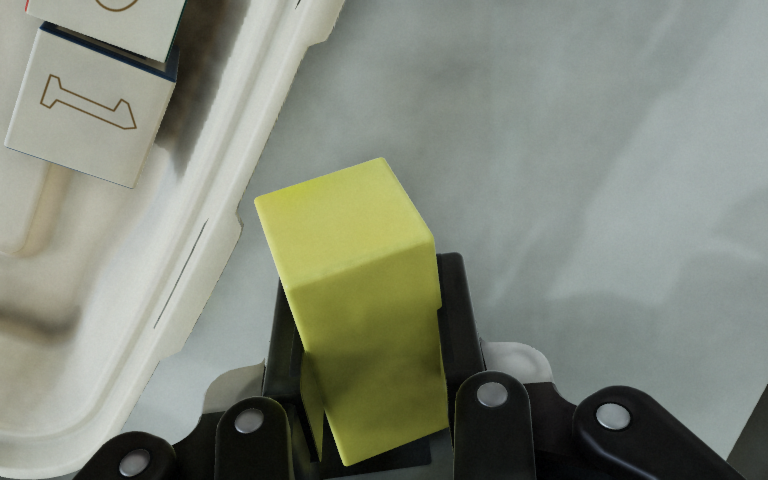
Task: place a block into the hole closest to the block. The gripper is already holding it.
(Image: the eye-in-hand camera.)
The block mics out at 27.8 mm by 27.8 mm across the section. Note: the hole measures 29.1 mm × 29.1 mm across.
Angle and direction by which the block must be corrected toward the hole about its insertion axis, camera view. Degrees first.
14.9° clockwise
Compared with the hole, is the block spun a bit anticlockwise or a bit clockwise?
anticlockwise
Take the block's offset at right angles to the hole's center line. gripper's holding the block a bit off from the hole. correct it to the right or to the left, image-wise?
to the left
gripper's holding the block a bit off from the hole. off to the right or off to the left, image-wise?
to the right
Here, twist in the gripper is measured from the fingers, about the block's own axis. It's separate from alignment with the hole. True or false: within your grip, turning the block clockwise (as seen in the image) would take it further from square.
False
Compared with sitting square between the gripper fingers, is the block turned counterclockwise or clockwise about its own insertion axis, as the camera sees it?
Counterclockwise
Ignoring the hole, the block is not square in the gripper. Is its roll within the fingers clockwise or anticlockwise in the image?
Anticlockwise
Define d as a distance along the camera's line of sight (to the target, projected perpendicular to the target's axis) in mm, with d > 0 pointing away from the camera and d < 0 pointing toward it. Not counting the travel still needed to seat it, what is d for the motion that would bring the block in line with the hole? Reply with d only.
-1.6
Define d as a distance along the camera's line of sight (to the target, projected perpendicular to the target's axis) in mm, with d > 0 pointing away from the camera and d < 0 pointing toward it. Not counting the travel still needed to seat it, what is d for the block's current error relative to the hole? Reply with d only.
1.6
